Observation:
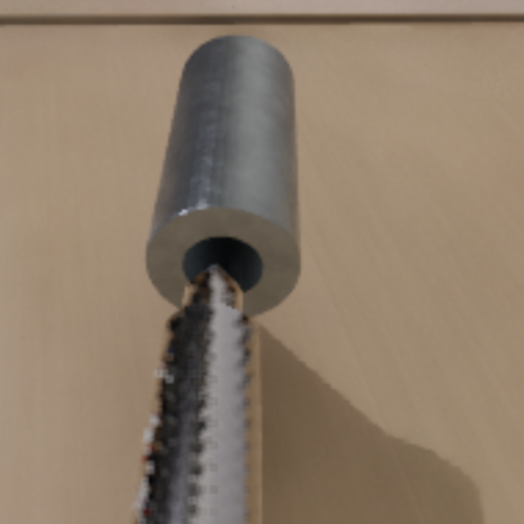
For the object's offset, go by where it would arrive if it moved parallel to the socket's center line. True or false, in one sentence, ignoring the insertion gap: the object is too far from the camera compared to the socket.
False, it is not too far from the camera.
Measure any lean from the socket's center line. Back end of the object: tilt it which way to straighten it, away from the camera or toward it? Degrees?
Away from the camera, 9°
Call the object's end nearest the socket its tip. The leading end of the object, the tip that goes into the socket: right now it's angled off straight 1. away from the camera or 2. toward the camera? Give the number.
1
